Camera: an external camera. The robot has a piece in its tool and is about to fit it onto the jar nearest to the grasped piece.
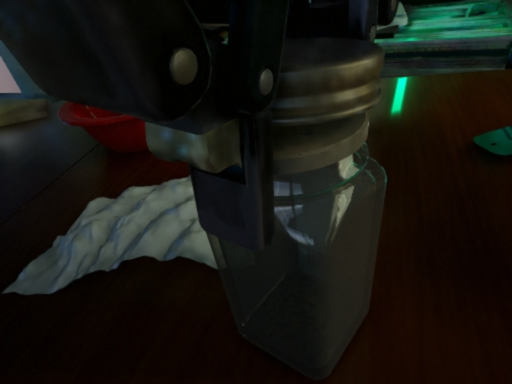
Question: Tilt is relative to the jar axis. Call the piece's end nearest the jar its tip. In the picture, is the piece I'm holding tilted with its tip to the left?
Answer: Yes
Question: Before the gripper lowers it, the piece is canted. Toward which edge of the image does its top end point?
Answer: Right
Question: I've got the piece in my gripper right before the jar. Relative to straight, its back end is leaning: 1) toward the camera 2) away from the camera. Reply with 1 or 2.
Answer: 2
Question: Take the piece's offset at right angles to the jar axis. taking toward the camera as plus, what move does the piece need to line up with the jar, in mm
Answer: +3.8 mm
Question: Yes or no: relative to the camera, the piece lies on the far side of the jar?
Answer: Yes
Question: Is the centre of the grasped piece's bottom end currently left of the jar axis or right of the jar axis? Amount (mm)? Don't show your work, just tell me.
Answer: Right, 1.2 mm
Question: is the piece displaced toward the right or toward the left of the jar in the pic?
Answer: toward the right
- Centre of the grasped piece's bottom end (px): [288, 97]
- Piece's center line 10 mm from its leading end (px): [287, 58]
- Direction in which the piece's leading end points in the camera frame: [0.07, 0.85, 0.53]
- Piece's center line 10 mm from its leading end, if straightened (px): [284, 59]
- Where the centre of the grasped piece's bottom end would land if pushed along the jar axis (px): [290, 113]
